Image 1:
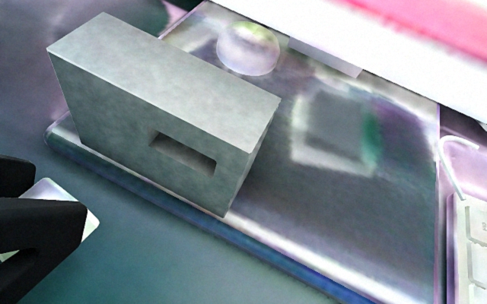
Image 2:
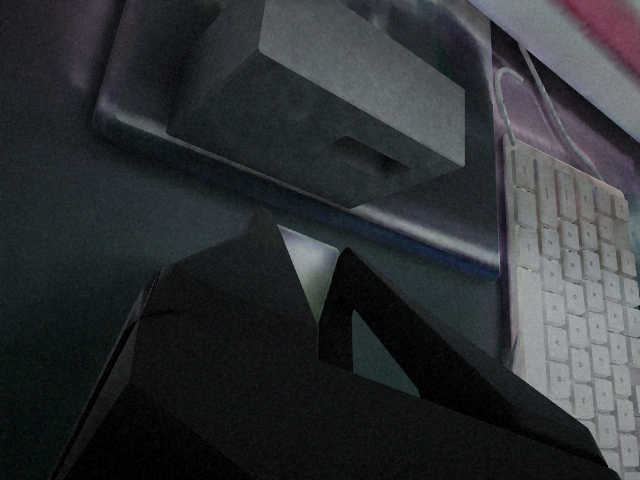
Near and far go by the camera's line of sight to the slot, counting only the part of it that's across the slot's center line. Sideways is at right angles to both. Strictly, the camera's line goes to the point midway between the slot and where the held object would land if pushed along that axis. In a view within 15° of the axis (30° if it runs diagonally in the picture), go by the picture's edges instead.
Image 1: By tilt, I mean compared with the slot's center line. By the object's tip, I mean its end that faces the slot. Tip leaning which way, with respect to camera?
Toward the camera.
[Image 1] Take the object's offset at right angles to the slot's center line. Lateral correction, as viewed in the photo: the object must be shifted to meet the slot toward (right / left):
Right
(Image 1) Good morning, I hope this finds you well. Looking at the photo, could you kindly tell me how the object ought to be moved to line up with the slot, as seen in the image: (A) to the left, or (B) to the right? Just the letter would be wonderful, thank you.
B
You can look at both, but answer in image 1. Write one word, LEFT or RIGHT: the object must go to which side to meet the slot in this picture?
RIGHT
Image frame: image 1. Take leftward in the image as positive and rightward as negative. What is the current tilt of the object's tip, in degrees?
-8°
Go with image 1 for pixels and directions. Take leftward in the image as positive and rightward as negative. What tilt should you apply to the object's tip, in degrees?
8°
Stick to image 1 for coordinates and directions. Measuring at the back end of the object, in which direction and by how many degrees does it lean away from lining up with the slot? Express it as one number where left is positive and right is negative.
+8°
